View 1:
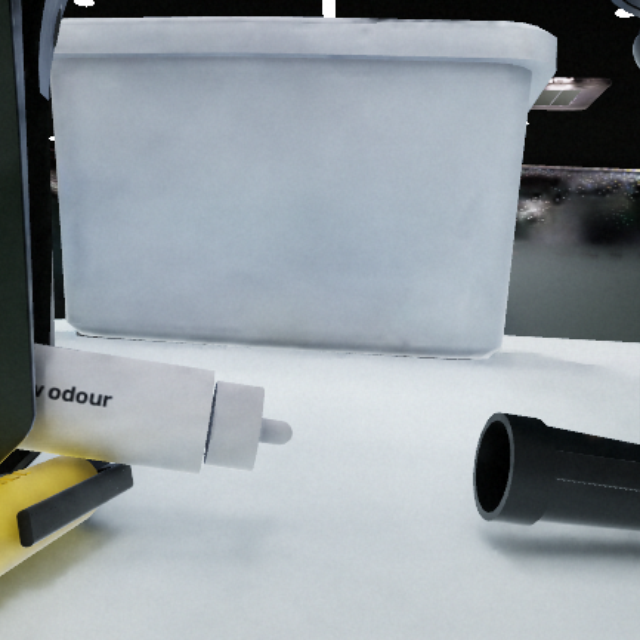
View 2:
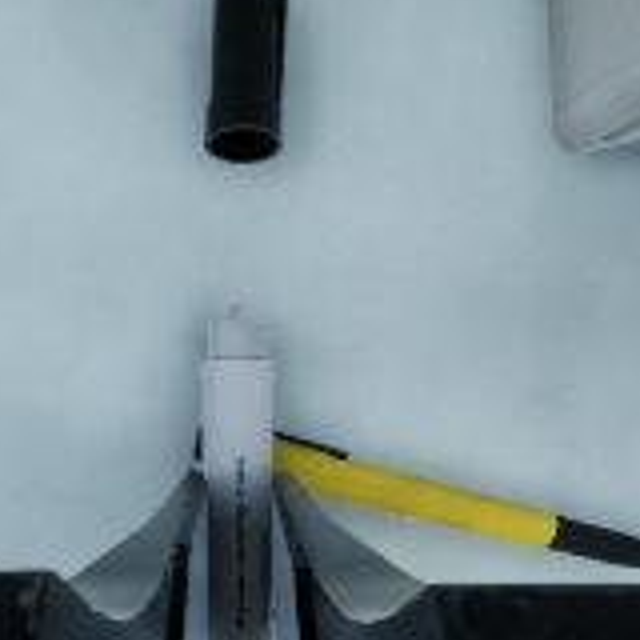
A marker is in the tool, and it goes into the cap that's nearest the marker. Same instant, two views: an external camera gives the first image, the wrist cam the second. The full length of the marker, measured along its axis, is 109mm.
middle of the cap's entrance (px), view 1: [492, 466]

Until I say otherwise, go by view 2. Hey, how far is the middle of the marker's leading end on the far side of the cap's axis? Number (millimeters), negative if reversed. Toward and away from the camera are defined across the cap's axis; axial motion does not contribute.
0

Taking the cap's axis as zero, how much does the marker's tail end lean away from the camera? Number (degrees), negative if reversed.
0
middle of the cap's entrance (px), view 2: [243, 145]
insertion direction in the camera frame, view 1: [0.98, 0.16, 0.08]
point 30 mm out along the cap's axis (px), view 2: [241, 295]

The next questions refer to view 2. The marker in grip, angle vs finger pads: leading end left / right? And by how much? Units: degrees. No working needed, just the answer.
0 degrees
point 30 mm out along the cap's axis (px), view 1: [300, 437]

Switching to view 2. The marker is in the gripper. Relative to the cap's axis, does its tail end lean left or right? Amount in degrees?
right, 1 degree
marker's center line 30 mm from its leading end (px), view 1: [93, 405]
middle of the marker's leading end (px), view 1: [292, 434]
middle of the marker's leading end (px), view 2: [239, 301]
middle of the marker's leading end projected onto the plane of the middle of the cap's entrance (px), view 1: [491, 464]
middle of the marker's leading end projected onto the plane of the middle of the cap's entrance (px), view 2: [241, 145]
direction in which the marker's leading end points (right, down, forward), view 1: [0.98, 0.16, 0.10]
